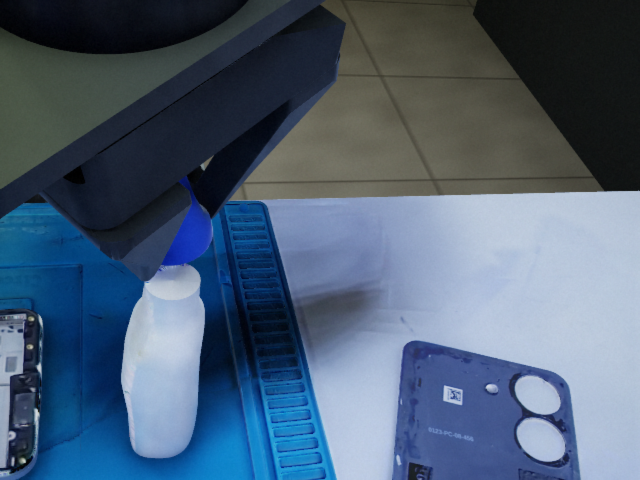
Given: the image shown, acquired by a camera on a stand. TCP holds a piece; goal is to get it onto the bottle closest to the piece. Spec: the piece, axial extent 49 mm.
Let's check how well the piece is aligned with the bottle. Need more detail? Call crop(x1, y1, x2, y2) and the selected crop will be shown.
crop(70, 210, 230, 370)
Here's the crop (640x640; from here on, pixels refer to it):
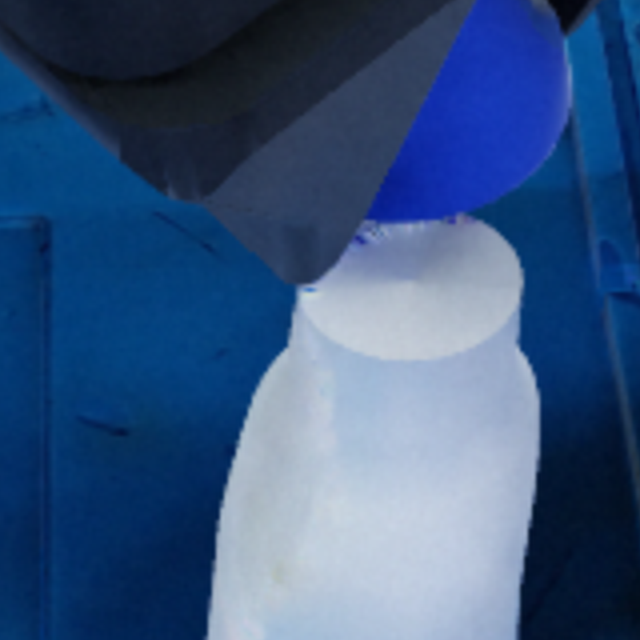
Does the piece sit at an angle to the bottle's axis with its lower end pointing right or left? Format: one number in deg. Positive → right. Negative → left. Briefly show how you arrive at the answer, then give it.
Lower end at (424, 113)
10 mm back along its center line: (404, 23)
If it were straight, that would be at (428, 14)
The difference has a component of 23.6 px left
At about 13.93 px/mm, that's 23.6 / 13.93 = 1.7 mm
Its rear end leans asin(1.7 / 10) = 10° that way, so its lower end points right
Answer: +10
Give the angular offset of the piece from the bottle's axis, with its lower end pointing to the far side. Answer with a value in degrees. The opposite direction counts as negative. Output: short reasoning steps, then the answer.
If it were straight, the piece would be seen about 47° from end-on
It's seen about 43° from end-on
Its rear end leans 47 - 43 = 4° to the near side, so its lower end points to the far side
Answer: +4
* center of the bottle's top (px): (412, 282)
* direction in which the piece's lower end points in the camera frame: [0.00, 0.66, 0.75]
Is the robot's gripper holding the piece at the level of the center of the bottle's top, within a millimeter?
no
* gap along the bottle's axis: 18.5 mm
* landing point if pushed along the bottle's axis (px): (418, 282)
